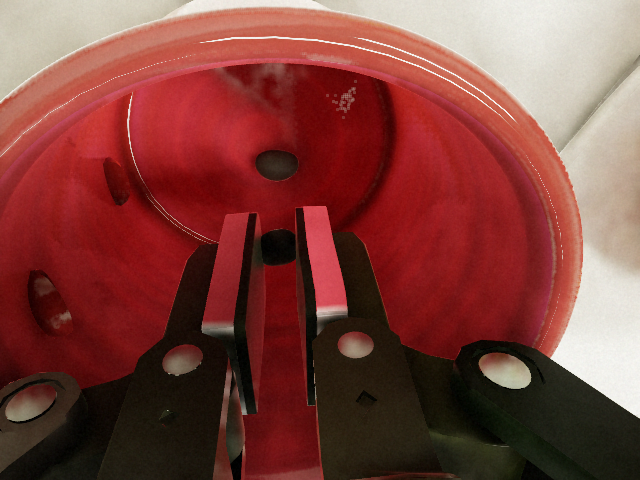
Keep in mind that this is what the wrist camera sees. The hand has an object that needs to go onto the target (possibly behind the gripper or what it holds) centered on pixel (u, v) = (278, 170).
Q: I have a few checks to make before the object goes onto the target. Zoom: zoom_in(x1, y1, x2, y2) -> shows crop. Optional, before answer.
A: zoom_in(200, 120, 350, 270)
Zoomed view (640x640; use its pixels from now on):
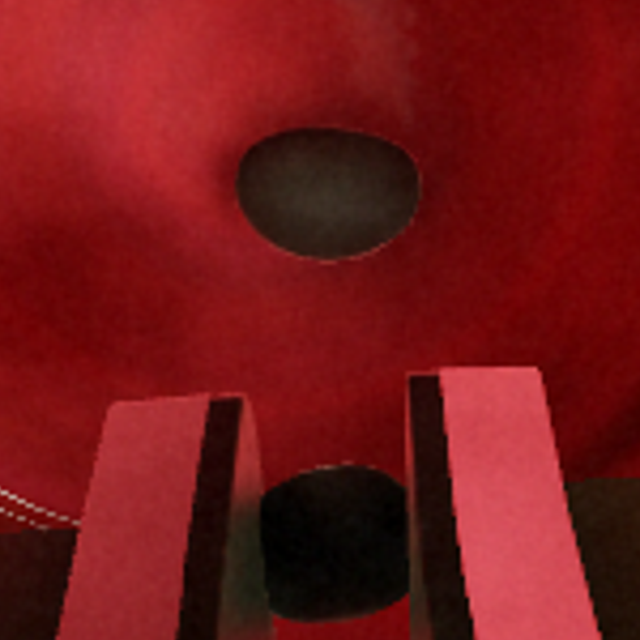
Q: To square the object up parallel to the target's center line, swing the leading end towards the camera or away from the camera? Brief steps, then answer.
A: If it were straight, the object would be seen about 34° from end-on
It's seen about 42° from end-on
Its rear end leans 42 - 34 = 8° away from the camera, so its leading end points towards the camera
So: away
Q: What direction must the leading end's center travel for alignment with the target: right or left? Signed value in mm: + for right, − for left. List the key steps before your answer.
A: Leading end at (332, 519), target at (335, 216)
Gap along the axis ≈ 32.3 mm
Pushed straight on, it lands at (301, 250)
Its miss has a component of 38.7 px left
Scale that way ≈ 15.19 px/mm
Offset = 38.7 / 15.19 = 2.5 mm
So: 2.5
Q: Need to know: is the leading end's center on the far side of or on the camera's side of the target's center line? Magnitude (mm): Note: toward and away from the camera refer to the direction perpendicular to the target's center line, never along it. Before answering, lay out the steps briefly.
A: Leading end at (332, 519), target at (335, 216)
Gap along the axis ≈ 32.3 mm
Pushed straight on, it lands at (301, 250)
Its miss has a component of 29.4 px away from the camera
Scale that way ≈ 13.79 px/mm
Offset = 29.4 / 13.79 = 2.1 mm
So: 2.1 mm to the far side
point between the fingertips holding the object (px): (336, 514)
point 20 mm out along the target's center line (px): (358, 365)
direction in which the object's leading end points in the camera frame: [-0.14, -0.67, 0.73]
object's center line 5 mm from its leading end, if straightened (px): (339, 573)
